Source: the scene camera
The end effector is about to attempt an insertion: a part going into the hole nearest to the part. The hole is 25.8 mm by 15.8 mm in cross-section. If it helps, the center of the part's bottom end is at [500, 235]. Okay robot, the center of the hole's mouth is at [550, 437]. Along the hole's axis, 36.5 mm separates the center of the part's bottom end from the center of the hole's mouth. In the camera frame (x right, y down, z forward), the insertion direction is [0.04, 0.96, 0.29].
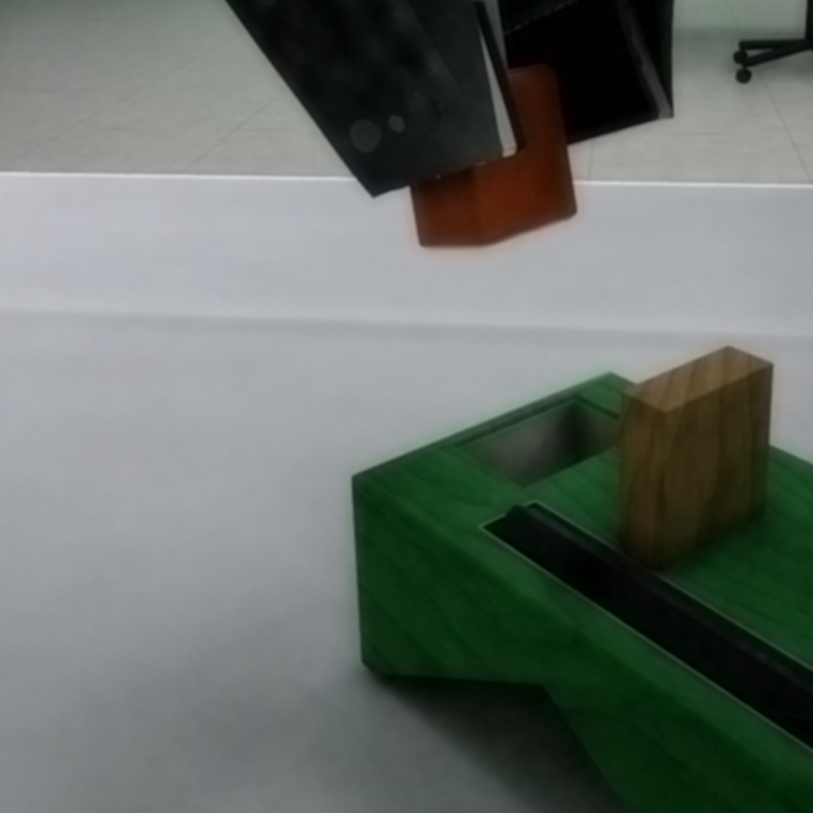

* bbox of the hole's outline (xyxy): [454, 394, 646, 486]
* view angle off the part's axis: 82°
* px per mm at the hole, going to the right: 6.2
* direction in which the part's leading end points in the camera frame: [0.17, 0.98, 0.09]
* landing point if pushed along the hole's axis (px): [504, 454]
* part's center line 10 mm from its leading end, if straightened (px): [499, 170]
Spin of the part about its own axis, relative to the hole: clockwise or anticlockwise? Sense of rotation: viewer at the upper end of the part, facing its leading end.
anticlockwise
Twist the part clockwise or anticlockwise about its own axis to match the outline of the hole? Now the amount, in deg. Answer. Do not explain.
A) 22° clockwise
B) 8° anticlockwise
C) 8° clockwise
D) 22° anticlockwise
C
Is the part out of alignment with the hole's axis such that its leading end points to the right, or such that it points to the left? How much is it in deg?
right, 9°
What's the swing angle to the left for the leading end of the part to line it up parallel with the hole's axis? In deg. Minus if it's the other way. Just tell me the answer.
9
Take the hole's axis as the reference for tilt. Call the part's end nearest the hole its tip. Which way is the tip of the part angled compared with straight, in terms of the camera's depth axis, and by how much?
Toward the camera, 11°
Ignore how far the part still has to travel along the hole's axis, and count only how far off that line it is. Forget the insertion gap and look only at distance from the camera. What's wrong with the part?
Too close to the camera.
